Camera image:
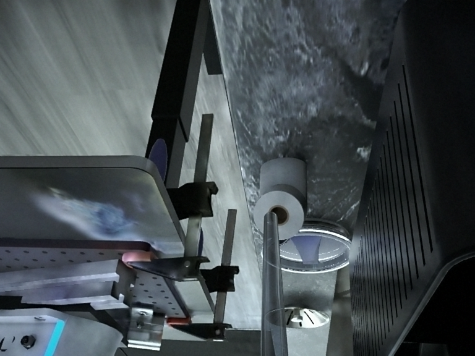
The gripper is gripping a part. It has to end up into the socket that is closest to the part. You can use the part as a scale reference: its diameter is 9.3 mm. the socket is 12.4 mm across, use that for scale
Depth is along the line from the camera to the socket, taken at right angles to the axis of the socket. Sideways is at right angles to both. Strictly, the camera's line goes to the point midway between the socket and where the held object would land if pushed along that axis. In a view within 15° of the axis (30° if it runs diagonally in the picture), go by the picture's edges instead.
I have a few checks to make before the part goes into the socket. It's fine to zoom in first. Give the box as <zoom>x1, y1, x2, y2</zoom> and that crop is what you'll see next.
<zoom>220, 180, 320, 280</zoom>
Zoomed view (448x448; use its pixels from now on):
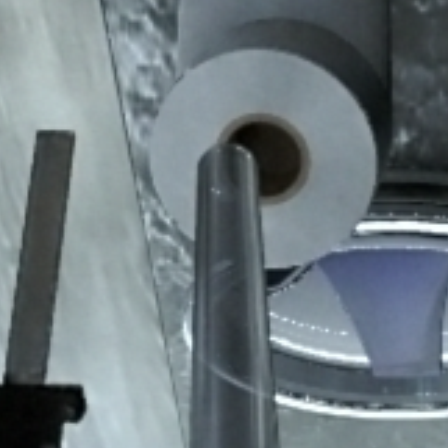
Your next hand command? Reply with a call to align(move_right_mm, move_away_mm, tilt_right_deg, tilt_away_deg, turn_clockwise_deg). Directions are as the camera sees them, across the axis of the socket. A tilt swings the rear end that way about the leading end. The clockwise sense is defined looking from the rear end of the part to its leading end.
align(3.6, -2.2, -8, 8, 0)
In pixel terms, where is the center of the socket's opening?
[261, 159]
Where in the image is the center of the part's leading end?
[226, 172]
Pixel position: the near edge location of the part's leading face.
[241, 146]
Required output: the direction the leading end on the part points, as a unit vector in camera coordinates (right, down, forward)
[0.06, -0.18, 0.98]
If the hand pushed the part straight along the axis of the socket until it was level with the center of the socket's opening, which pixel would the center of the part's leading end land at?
[235, 158]
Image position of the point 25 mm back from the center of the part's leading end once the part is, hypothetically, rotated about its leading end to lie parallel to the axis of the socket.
[194, 224]
